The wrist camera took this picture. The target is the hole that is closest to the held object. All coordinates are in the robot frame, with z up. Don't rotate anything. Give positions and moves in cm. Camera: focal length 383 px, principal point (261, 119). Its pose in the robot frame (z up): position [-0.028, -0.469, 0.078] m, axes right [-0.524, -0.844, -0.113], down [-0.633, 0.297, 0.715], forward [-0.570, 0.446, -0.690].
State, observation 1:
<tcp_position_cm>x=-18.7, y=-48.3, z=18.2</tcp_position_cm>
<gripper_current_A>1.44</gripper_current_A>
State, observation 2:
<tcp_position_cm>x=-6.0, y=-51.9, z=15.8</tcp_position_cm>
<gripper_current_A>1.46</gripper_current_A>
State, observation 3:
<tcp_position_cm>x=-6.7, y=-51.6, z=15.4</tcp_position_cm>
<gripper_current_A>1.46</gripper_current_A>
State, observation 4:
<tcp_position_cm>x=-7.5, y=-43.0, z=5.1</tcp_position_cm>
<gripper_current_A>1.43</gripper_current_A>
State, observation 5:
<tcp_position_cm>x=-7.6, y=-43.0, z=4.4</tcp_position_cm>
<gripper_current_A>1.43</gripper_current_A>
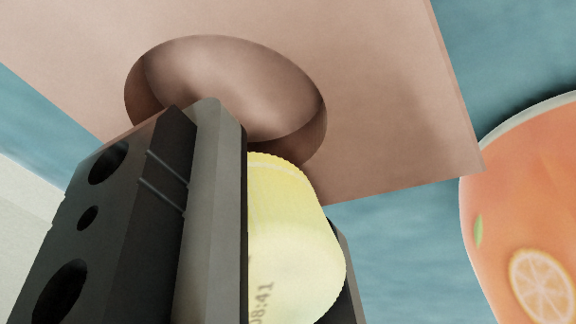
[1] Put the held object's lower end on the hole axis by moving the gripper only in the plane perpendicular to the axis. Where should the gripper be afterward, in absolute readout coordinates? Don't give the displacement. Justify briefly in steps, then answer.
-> Now at x=-7.6, y=-43.0, z=4.4
Move by x=1.4, y=-0.6, z=0.0
x: -7.6 + 1.4 = -6.2
y: -43.0 - 0.6 = -43.6
z: 4.4 + 0.0 = 4.4
=> x=-6.2, y=-43.6, z=4.4
